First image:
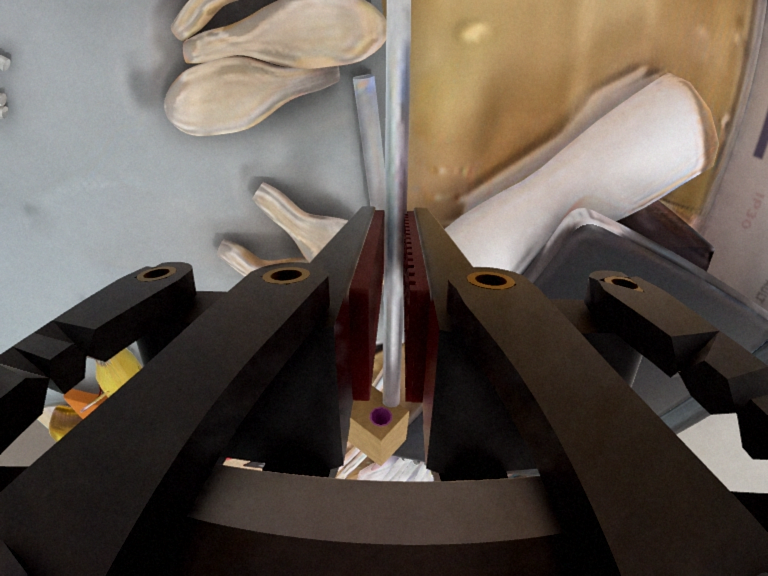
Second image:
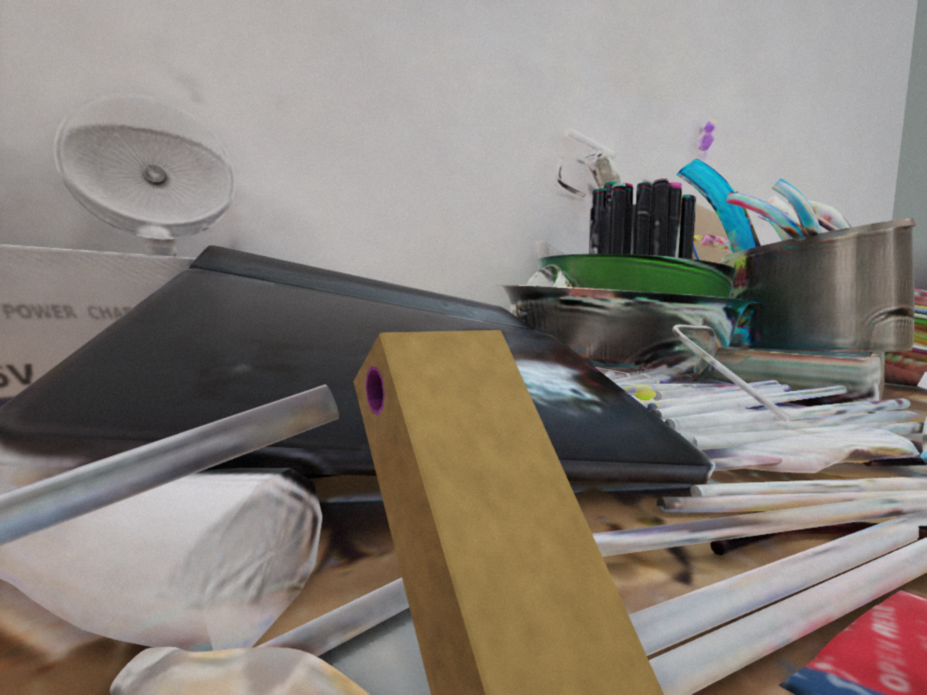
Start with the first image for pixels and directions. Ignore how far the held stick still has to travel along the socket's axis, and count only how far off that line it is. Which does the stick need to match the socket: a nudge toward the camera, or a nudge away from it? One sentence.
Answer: It needs a nudge toward the camera.
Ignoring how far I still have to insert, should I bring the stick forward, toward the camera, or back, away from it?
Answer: I should bring it forward.
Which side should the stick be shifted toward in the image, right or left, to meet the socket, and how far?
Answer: Left, 4.1 mm
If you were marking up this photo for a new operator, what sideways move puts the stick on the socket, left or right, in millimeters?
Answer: Left, 4.1 mm
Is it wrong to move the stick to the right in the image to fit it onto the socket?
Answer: Yes
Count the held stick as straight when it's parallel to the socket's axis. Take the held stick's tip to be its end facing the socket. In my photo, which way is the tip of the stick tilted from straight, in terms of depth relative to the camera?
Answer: Toward the camera
